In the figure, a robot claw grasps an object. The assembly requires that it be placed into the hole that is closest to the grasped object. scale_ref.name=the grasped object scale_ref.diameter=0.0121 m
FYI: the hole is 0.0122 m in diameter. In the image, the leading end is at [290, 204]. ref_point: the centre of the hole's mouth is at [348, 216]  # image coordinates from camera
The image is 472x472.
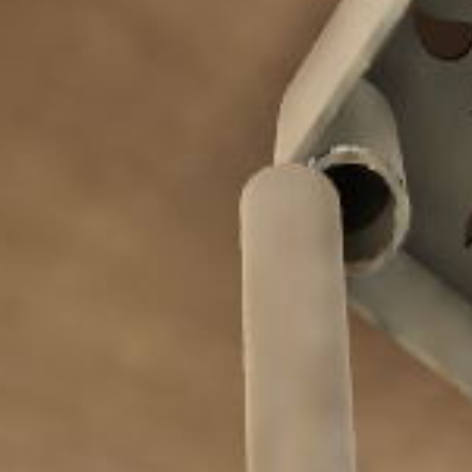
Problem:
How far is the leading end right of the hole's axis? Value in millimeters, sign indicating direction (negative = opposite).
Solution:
-7.2
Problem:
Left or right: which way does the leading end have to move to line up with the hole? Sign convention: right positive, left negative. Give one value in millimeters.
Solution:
7.2
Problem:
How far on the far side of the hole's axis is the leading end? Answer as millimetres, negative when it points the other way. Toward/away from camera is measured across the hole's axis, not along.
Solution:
-4.9
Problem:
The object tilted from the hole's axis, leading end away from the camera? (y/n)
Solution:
No
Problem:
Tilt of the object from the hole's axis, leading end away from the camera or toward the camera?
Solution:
Toward
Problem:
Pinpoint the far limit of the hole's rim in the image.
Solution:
[350, 264]
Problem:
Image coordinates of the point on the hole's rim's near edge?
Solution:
[346, 163]
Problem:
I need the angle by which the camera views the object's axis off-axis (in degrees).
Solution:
43
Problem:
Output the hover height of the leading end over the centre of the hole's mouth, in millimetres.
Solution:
7.6
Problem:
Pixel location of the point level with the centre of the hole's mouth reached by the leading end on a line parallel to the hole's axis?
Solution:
[289, 177]
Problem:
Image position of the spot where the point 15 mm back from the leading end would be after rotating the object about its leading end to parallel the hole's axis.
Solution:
[292, 264]
